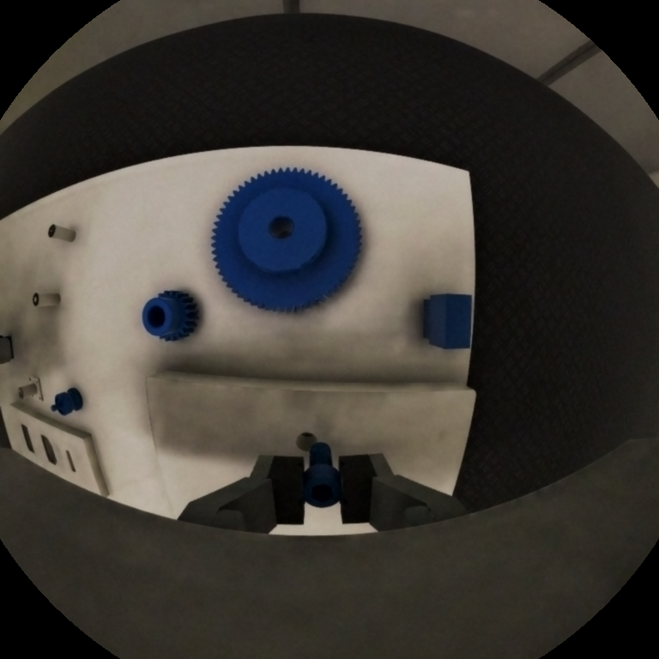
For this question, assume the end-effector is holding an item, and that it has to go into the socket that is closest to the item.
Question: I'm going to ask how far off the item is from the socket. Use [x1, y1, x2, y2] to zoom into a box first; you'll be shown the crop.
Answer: [280, 410, 380, 510]
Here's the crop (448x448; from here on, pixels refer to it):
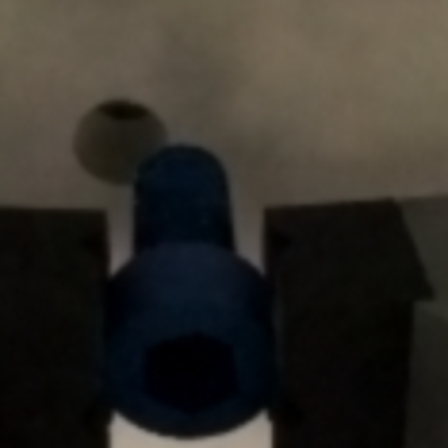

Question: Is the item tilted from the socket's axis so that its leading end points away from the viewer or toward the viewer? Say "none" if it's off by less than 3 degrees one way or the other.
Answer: none
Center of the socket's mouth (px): (121, 144)
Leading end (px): (180, 182)
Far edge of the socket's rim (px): (121, 184)
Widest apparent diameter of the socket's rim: 94 px
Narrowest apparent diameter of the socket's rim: 81 px
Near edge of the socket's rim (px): (121, 102)
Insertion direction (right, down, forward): [-0.05, -0.08, 1.00]
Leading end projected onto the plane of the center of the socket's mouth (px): (179, 138)
